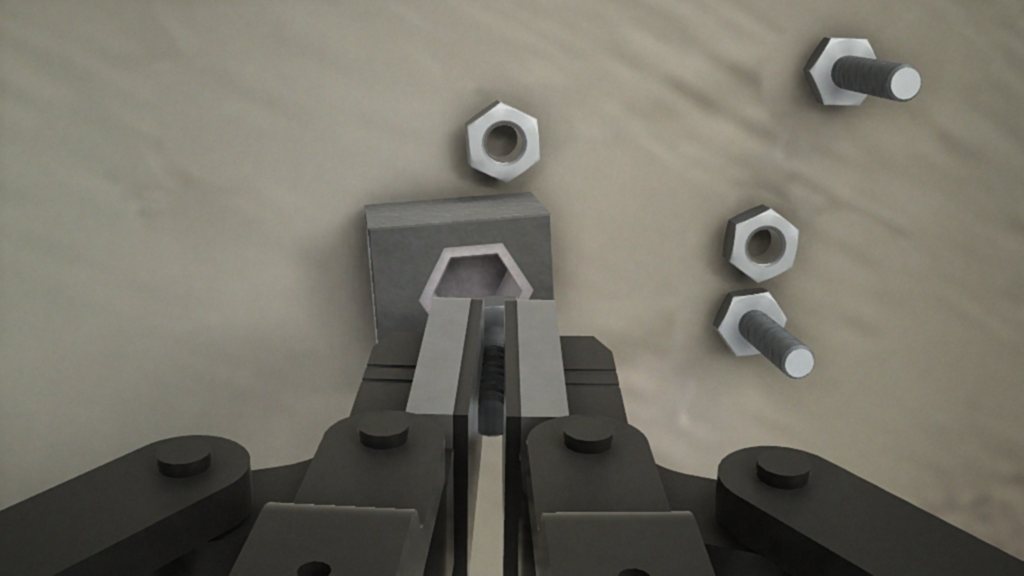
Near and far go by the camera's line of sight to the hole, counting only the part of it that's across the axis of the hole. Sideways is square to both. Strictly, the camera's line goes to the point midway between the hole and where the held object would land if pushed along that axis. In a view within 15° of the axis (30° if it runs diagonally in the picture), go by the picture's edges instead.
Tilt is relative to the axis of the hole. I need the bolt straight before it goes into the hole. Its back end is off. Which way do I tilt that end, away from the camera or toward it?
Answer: Toward the camera.
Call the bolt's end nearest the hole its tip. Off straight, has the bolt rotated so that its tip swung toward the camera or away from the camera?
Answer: Toward the camera
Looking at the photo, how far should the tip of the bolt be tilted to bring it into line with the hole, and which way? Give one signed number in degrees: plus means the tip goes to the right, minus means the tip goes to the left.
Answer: -11°
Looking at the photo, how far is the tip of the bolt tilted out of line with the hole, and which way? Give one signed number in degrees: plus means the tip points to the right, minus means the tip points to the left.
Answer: 11°
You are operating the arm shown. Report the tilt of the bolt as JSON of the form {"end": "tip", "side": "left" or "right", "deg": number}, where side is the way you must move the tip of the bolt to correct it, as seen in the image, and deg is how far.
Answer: {"end": "tip", "side": "left", "deg": 11}
